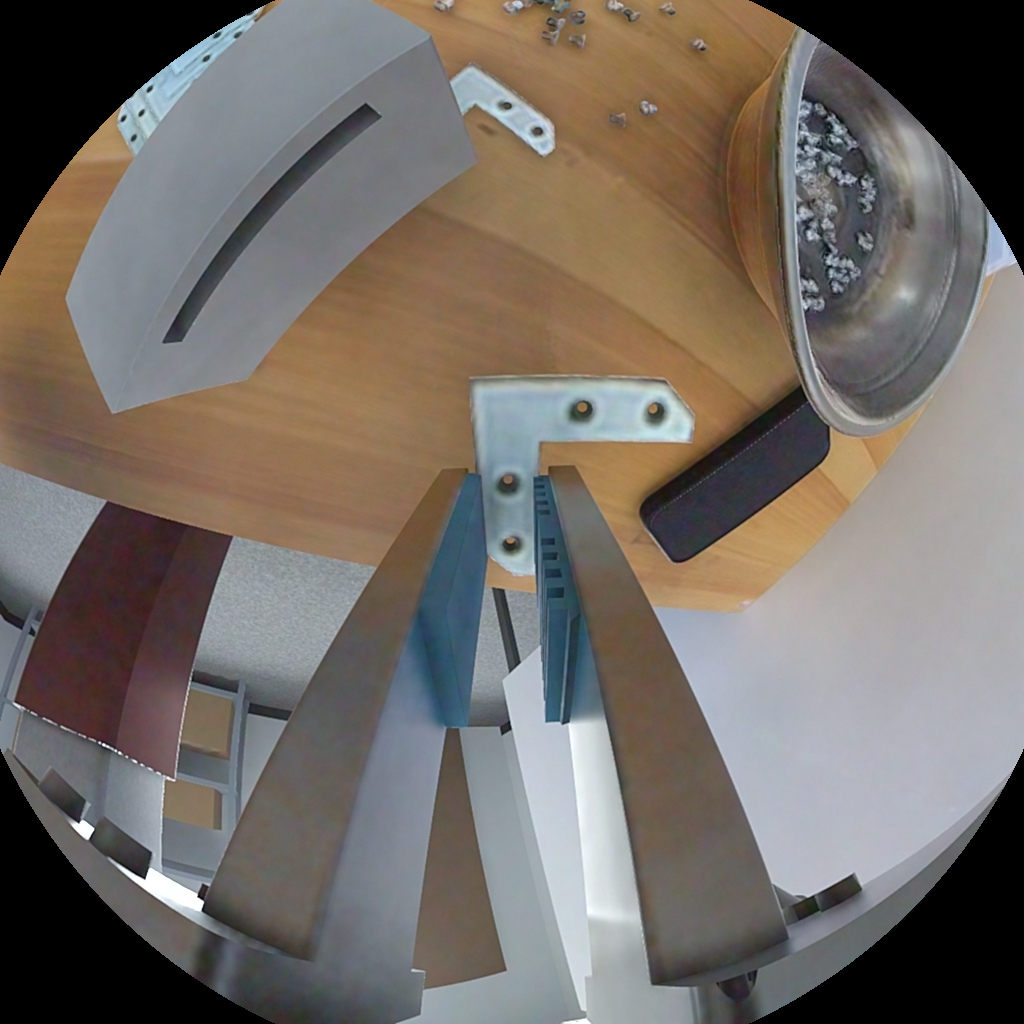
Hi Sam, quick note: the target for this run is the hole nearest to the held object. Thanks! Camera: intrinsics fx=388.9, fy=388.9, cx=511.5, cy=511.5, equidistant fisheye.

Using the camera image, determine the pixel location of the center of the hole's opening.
[250, 226]

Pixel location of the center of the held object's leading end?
[469, 377]

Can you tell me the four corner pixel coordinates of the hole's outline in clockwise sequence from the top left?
[369, 99], [382, 116], [182, 341], [160, 344]

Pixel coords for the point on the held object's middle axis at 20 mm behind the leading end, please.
[544, 445]

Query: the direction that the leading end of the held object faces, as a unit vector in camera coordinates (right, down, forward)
[-0.73, -0.61, -0.30]

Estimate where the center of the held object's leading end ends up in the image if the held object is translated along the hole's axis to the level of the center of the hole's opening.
[345, 224]

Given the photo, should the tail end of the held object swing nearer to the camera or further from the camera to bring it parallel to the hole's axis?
nearer

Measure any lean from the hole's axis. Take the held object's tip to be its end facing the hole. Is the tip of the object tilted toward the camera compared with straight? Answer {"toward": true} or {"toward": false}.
{"toward": true}

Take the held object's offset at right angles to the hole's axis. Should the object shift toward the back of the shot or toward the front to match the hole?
Toward the front

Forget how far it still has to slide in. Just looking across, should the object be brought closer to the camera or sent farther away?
closer

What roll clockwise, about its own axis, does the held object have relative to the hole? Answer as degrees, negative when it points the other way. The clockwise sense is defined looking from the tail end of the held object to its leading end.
-1

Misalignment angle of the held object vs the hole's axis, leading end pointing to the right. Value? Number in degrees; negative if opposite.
-11

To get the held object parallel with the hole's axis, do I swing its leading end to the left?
no
